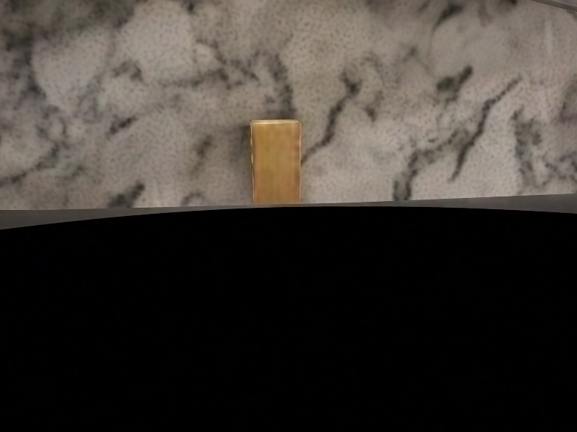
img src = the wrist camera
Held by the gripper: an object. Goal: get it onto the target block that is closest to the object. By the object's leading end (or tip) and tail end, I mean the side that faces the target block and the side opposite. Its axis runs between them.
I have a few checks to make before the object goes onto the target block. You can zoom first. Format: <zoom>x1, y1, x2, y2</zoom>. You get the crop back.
<zoom>180, 70, 410, 300</zoom>
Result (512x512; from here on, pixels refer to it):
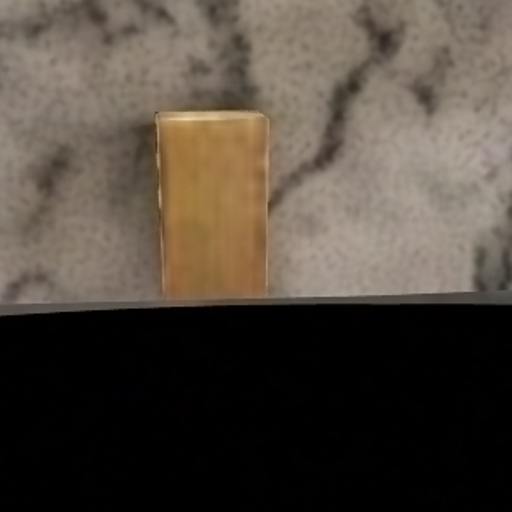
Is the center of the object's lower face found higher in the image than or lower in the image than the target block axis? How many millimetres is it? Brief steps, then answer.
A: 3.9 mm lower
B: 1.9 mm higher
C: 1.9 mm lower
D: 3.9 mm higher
Leading end at [210, 260], target block at [206, 251]
Gap along the axis ≈ 12.2 mm
Pushed straight on, it lands at [208, 258]
Its miss has a component of 7.0 px toward the bottom of the picture
Scale that way ≈ 3.71 px/mm
Offset = 7.0 / 3.71 = 1.9 mm
So: C
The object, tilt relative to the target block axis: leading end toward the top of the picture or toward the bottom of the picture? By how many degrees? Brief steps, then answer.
Leading end at [210, 260]
10 mm back along its center line: [214, 272]
If it were straight, that would be at [211, 263]
The difference has a component of 9.6 px toward the bottom of the picture
At about 4.12 px/mm, that's 9.6 / 4.12 = 2.3 mm
Its tail end leans asin(2.3 / 10) = 13° that way, so its leading end points toward the top of the picture
So: Up, 13°
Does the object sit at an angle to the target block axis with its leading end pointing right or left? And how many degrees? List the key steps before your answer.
Leading end at [210, 260]
10 mm back along its center line: [214, 272]
If it were straight, that would be at [211, 263]
The difference has a component of 3.3 px right
At about 4.13 px/mm, that's 3.3 / 4.13 = 0.8 mm
Its tail end leans asin(0.8 / 10) = 5° that way, so its leading end points left
So: Left, 5°
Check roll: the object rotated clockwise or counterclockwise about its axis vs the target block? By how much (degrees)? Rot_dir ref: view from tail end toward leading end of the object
Clockwise, 1°
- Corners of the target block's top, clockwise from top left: [152, 110], [248, 107], [257, 384], [166, 388]
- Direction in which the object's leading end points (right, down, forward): [-0.14, -0.36, 0.92]
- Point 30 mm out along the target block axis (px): [209, 257]
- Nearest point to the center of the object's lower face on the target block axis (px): [207, 253]
